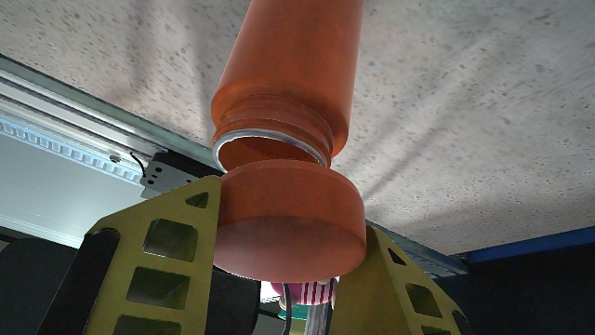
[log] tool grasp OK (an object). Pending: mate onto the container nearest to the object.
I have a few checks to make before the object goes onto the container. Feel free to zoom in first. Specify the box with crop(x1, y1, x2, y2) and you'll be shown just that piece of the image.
crop(100, 10, 420, 330)
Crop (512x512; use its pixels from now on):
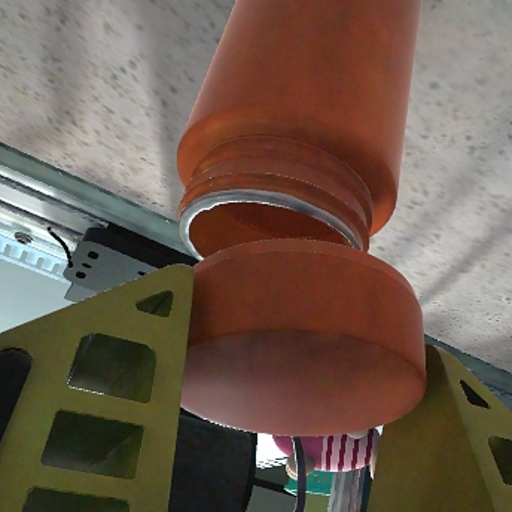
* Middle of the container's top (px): (269, 251)
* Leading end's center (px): (297, 310)
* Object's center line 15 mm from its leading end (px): (294, 377)
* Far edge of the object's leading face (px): (284, 362)
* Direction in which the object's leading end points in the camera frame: [0.03, -0.80, 0.60]
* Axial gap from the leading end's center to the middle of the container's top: 12.2 mm
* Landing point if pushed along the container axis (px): (308, 261)
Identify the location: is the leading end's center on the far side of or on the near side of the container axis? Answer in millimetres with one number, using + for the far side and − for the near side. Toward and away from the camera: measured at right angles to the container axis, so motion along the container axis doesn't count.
+0.1
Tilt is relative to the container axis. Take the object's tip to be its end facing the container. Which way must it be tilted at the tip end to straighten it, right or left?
right
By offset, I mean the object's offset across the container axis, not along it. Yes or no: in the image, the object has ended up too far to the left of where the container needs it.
No
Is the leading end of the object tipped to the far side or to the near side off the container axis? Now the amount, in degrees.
Far side, 6.9 deg
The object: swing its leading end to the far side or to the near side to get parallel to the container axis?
Near side
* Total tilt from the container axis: 10.3 deg
